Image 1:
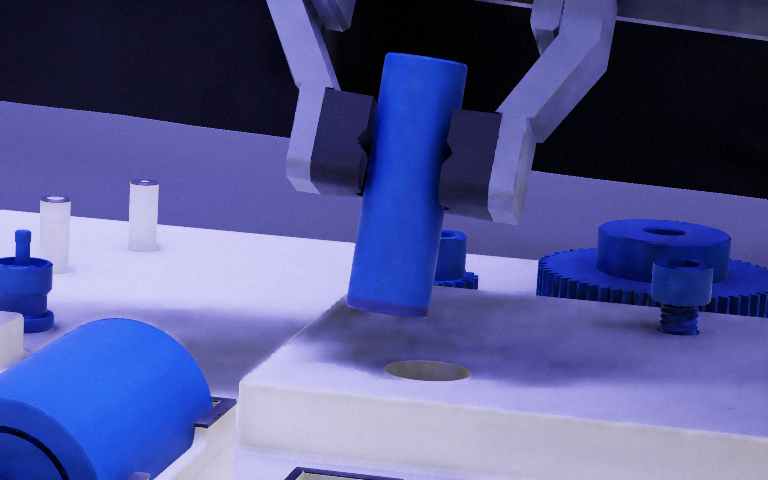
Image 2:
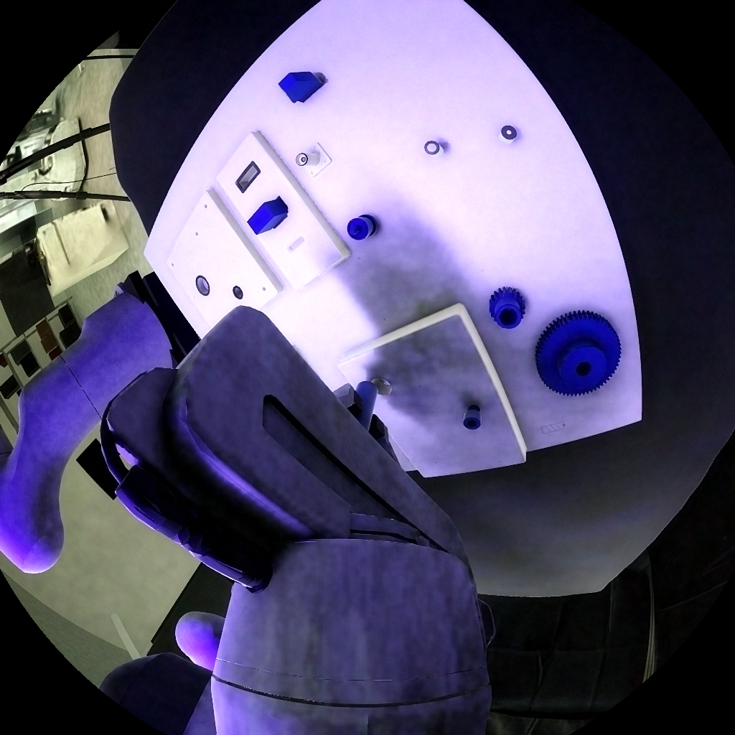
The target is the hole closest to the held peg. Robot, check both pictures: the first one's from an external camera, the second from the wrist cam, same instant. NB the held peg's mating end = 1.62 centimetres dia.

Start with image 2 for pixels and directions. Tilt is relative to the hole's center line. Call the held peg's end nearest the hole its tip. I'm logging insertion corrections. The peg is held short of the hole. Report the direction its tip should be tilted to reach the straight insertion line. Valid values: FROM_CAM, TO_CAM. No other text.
TO_CAM

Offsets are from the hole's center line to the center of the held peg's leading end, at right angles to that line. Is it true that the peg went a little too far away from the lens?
No

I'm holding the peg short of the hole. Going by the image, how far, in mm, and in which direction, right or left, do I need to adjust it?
8.4 mm, right

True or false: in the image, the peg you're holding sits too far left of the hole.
True

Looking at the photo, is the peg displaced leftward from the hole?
Yes

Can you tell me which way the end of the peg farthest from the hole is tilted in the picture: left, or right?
Right
